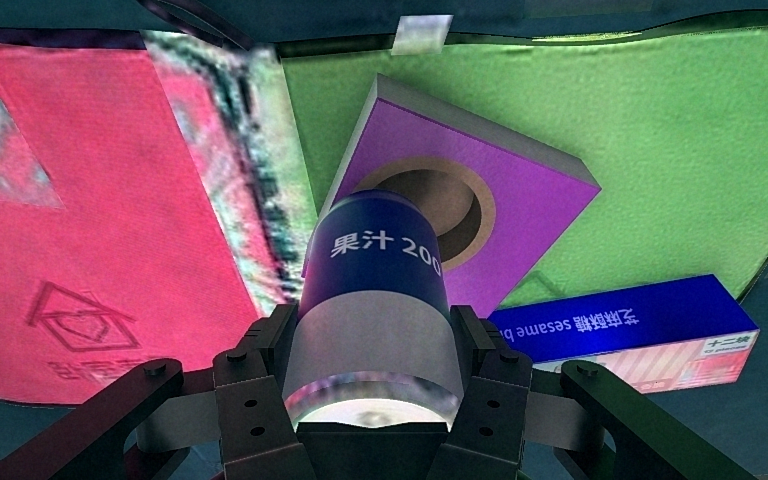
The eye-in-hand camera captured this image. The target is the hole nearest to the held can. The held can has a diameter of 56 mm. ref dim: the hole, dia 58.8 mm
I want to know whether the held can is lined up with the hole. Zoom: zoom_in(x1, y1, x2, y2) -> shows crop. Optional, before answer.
zoom_in(220, 90, 610, 480)
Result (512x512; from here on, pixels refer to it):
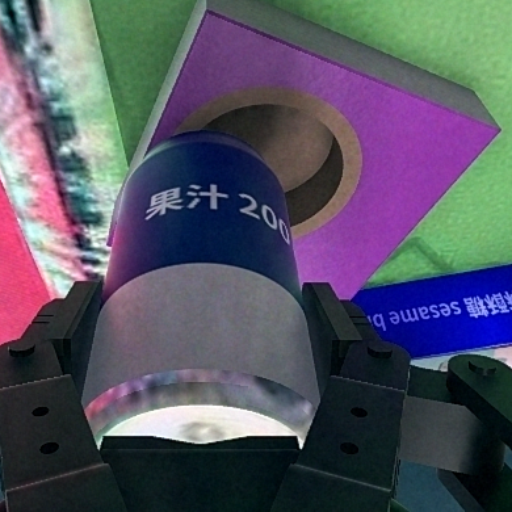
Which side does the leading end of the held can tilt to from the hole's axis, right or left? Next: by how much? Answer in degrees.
left, 0.3°
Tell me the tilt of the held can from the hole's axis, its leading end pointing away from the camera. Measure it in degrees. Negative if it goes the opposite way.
2.2
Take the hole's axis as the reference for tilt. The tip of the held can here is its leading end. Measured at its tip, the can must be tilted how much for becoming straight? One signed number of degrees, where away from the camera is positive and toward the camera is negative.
-2.2°
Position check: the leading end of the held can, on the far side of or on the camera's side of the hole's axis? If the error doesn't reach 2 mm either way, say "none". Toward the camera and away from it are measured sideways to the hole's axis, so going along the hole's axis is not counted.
none
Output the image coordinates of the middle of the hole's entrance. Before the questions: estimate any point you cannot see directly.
(261, 174)
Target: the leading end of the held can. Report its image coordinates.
(203, 189)
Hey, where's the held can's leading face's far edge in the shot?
(208, 239)
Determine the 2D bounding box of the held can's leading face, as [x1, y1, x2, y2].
[135, 130, 271, 239]
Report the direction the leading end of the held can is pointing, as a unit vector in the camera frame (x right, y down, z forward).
[-0.01, -0.61, 0.79]
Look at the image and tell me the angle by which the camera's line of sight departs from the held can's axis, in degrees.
37.2°
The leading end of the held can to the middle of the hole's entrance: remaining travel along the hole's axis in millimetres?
6 mm
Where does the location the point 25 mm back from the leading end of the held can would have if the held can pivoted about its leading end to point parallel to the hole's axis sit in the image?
(203, 238)
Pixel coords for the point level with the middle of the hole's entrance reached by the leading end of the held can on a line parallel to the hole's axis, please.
(203, 179)
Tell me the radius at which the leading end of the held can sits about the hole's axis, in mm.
21 mm
